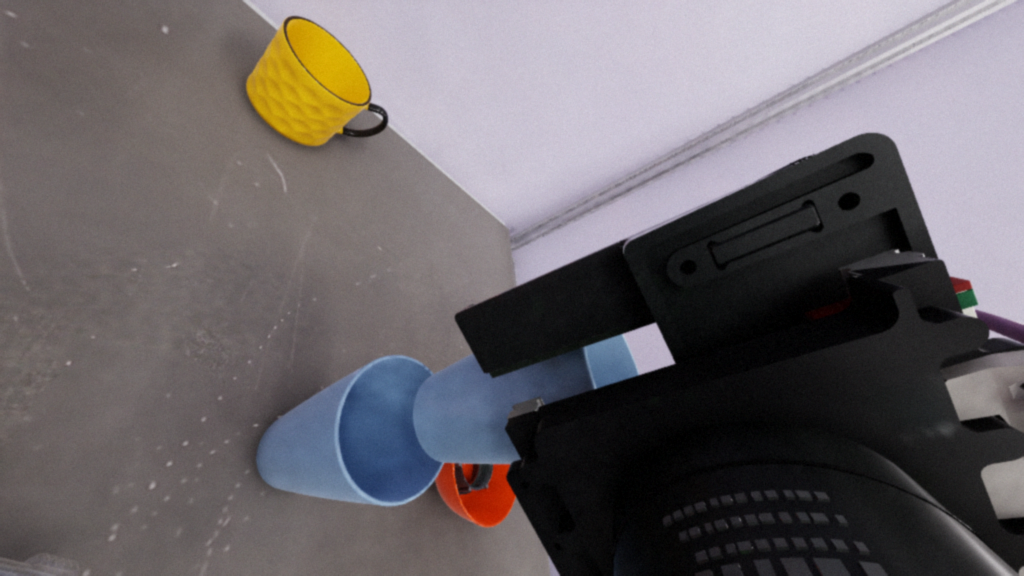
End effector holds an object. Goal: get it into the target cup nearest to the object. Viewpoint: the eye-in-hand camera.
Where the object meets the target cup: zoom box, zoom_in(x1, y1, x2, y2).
zoom_in(240, 86, 730, 576)
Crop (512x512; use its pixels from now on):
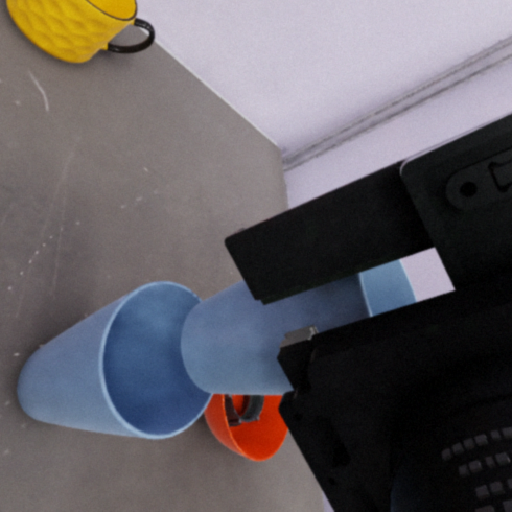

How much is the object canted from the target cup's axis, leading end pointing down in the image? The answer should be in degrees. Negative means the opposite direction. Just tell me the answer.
1

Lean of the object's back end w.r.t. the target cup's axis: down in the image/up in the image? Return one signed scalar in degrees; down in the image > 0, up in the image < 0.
-1

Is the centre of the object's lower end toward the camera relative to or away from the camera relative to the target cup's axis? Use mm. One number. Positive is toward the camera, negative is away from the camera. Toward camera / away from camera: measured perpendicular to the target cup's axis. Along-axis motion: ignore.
-22.1

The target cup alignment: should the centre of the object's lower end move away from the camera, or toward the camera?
Toward

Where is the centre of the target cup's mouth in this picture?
[170, 352]

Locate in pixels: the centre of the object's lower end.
[215, 344]

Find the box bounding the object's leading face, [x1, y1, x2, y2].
[180, 299, 244, 393]

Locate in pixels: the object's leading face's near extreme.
[180, 352]

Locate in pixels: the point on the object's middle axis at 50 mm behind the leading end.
[279, 327]

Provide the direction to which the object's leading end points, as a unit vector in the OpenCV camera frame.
[-0.81, 0.36, 0.47]

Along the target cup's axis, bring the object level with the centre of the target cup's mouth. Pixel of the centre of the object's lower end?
[198, 348]

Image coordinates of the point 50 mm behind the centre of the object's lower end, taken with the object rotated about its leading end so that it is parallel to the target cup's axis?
[280, 328]

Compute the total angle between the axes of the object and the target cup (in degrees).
1°
